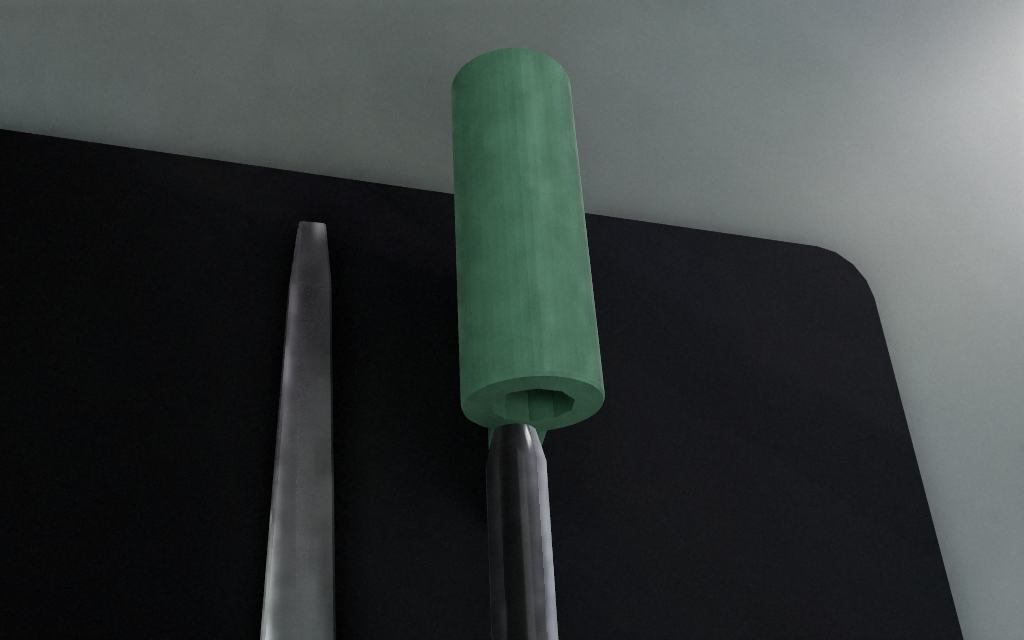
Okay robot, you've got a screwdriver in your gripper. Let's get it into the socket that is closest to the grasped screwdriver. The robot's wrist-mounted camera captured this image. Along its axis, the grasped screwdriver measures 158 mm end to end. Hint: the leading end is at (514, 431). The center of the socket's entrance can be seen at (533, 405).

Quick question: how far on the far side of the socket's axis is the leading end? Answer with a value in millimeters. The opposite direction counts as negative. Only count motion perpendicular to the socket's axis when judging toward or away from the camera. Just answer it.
-2.0
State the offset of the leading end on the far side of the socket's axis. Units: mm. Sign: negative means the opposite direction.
-2.0
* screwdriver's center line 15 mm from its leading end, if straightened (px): (520, 540)
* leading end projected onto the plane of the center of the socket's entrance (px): (512, 401)
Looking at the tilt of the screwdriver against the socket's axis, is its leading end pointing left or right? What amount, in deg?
0 degrees
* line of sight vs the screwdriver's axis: 69 degrees
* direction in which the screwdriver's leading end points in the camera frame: [-0.05, -0.88, 0.47]
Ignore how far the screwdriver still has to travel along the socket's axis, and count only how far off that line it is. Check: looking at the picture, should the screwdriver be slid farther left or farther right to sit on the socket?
Farther right
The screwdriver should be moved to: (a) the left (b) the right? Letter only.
b
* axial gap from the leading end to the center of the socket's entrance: 4.4 mm
